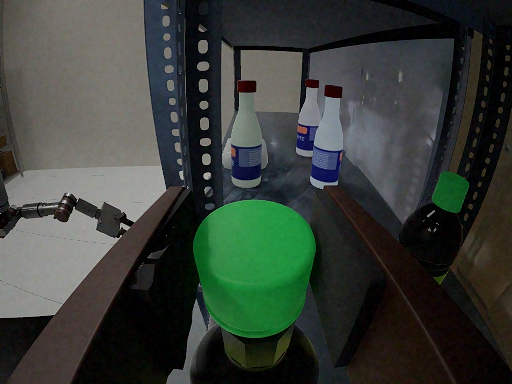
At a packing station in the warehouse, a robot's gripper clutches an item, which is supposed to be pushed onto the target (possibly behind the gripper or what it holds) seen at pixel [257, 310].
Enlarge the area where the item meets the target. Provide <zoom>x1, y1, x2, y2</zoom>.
<zoom>140, 170, 320, 350</zoom>
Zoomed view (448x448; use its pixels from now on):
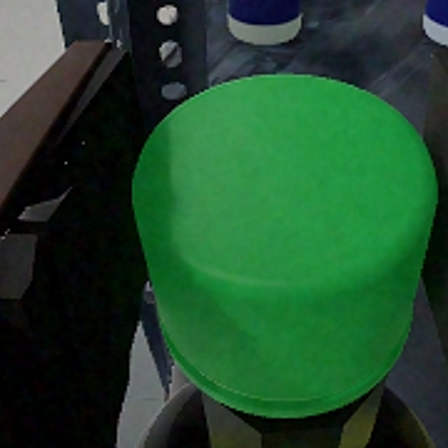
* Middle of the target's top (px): (291, 349)
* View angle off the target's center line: 33°
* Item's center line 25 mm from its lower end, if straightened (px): (289, 142)
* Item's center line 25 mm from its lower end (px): (284, 162)
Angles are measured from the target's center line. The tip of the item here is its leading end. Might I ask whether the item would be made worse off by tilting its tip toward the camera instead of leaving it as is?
No
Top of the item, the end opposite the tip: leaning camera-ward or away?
Camera-ward
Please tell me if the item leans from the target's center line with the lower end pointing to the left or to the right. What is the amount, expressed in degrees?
Right, 1°
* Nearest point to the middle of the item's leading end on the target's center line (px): (292, 319)
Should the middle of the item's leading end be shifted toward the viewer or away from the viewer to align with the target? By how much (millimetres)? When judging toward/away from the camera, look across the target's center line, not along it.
Toward, 2.3 mm
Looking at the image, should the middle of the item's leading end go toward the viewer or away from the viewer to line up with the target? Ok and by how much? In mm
Toward, 2.3 mm
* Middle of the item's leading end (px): (285, 304)
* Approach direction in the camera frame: [-0.02, 0.87, 0.49]
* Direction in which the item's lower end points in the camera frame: [0.00, 0.81, 0.59]
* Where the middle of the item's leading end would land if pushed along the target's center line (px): (284, 335)
